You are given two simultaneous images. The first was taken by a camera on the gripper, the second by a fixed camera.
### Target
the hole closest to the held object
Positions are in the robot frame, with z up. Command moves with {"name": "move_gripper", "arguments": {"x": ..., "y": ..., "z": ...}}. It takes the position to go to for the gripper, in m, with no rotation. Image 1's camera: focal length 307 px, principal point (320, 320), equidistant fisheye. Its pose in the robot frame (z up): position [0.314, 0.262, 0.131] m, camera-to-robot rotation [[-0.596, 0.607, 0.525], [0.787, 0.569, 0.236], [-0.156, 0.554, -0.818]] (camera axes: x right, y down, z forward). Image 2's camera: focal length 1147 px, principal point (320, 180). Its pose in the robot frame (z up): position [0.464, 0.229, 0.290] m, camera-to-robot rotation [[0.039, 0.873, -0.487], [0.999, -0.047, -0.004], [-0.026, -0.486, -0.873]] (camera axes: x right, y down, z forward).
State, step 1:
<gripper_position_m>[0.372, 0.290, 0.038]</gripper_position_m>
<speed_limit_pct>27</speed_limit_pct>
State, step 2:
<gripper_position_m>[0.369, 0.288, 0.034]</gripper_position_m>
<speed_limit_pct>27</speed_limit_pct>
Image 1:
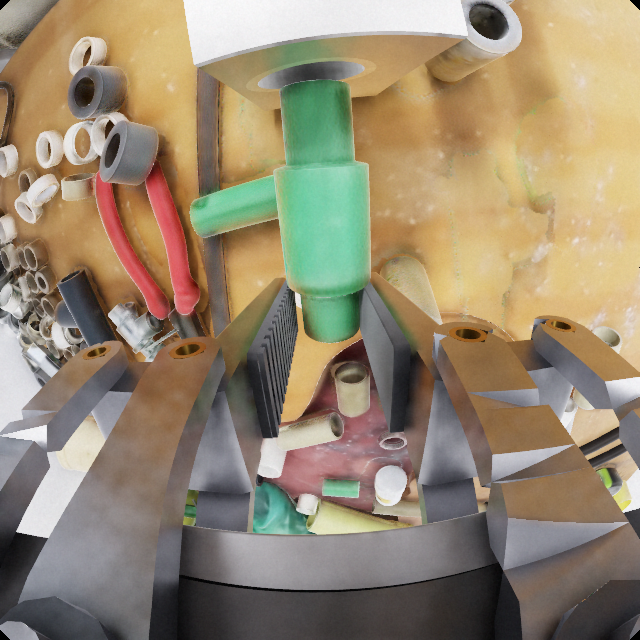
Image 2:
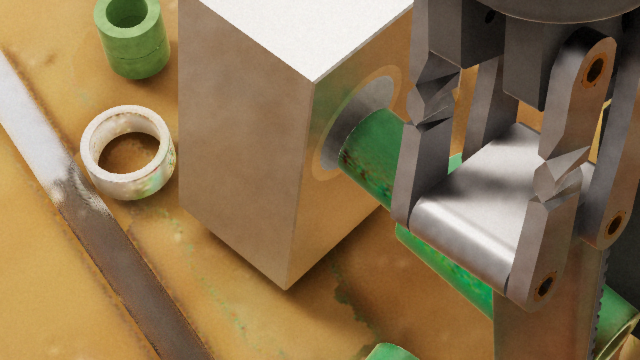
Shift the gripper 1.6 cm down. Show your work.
Now at [0.369, 0.288, 0.034]
Move by [0.000, 0.000, -0.016]
x: 0.369 + 0.000 = 0.369
y: 0.288 + 0.000 = 0.288
z: 0.034 - 0.016 = 0.018
Answer: {"name": "move_gripper", "arguments": {"x": 0.369, "y": 0.288, "z": 0.018}}

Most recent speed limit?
27%

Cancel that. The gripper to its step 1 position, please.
{"name": "move_gripper", "arguments": {"x": 0.372, "y": 0.290, "z": 0.038}}
